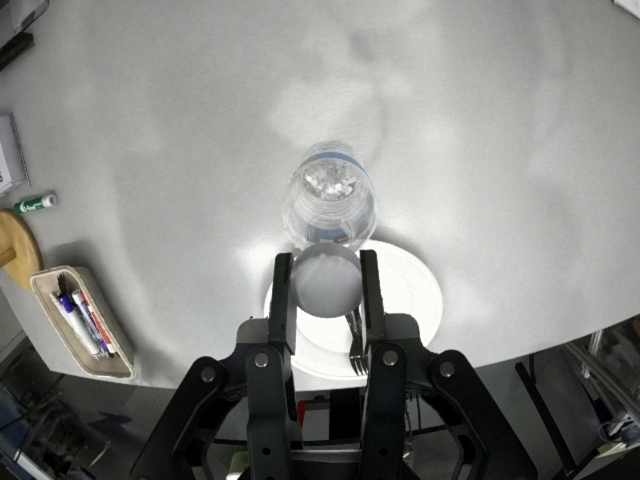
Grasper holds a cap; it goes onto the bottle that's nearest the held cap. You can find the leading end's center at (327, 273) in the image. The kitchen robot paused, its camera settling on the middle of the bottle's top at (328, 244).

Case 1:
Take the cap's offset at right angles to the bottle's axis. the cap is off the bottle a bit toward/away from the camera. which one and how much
away, 2 mm
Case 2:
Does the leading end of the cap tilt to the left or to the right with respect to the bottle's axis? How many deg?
Right, 0.6 degrees
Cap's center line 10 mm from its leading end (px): (326, 286)
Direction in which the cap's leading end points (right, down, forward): [0.05, -0.42, 0.91]
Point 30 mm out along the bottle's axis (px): (327, 275)
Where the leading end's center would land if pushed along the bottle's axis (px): (328, 247)
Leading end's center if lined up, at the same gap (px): (327, 270)
